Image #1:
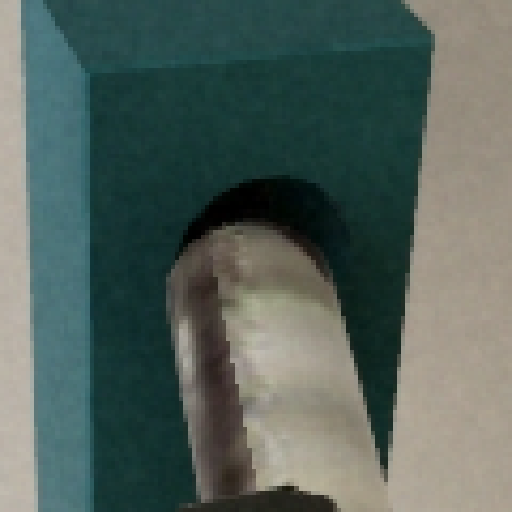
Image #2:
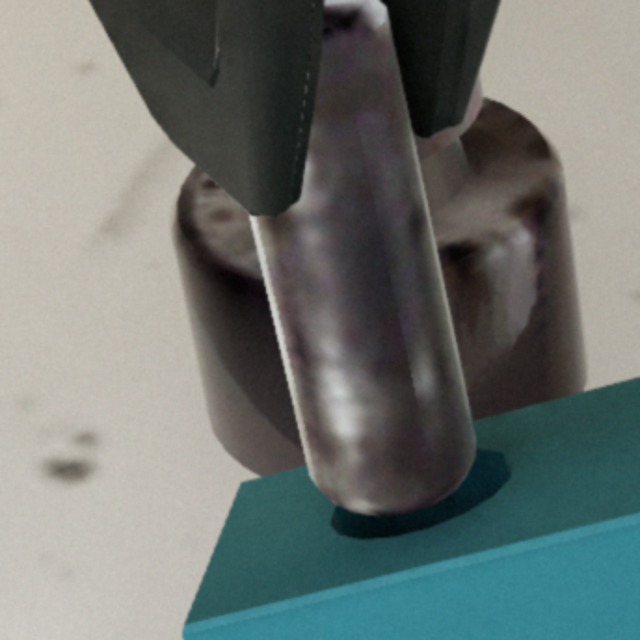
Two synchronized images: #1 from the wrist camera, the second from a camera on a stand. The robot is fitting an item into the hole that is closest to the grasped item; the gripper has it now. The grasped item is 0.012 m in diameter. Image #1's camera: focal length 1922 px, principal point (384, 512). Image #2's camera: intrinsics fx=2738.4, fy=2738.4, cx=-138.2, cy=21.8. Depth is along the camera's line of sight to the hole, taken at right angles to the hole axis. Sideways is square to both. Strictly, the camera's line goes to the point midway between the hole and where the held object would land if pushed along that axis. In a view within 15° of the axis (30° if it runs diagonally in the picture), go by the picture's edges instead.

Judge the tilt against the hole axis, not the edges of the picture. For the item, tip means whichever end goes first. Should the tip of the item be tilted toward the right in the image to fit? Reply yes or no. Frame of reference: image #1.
no
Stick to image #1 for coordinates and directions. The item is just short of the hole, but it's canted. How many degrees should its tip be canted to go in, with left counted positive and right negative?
+13°
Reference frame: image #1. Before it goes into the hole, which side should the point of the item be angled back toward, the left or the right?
It should be angled back toward the left.
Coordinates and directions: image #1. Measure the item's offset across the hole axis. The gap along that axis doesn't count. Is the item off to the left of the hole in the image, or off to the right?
It's off to the left.
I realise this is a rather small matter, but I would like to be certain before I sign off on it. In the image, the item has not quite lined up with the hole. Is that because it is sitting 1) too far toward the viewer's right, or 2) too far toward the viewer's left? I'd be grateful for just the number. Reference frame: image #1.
2
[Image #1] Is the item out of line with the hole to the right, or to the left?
left
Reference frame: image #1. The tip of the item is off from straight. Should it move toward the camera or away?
away
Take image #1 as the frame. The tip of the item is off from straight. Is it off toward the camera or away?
toward
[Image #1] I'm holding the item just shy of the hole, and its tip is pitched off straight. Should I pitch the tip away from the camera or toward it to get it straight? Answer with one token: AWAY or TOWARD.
AWAY
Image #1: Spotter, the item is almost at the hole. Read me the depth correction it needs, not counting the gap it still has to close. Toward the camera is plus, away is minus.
-1.8 mm
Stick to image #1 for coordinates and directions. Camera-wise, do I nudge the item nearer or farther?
farther
